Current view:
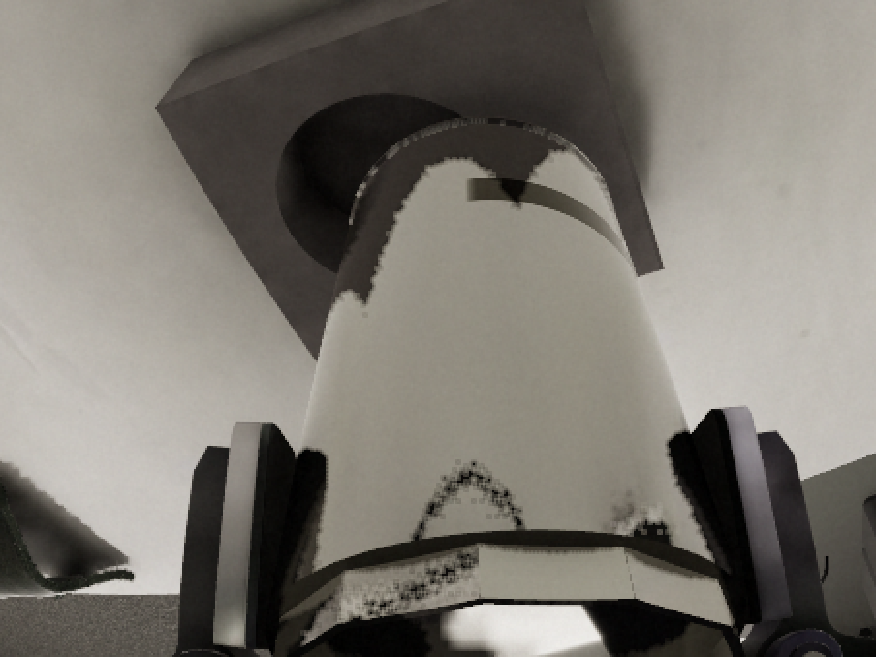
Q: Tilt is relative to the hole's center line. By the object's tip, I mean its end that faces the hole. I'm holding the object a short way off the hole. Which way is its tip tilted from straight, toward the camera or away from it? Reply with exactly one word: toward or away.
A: away
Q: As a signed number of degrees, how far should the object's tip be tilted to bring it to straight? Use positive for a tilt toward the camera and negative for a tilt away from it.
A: +5°
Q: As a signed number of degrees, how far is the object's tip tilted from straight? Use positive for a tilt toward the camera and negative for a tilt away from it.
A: -5°
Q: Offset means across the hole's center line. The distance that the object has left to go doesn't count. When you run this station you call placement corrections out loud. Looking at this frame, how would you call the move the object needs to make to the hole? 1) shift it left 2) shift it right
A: 1
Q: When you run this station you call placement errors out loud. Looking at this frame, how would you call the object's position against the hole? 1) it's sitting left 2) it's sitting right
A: 2
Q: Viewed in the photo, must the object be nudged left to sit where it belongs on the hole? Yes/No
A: Yes
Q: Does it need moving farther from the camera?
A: Yes.
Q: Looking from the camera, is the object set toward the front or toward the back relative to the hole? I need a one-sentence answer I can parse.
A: It is set toward the front.
